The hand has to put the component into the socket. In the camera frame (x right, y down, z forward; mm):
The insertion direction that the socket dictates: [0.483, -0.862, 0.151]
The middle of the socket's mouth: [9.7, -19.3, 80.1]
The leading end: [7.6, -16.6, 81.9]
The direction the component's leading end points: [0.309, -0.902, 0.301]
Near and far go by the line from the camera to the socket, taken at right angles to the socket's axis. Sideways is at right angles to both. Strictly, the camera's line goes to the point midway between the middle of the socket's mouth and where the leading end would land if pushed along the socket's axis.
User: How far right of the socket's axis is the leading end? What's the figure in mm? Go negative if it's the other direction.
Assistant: -0.5
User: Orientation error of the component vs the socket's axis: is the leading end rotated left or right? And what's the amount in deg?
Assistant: left, 10°
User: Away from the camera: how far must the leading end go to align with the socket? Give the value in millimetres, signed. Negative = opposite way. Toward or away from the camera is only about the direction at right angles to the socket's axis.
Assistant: -2.3
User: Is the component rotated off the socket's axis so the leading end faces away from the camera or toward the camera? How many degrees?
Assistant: away, 9°
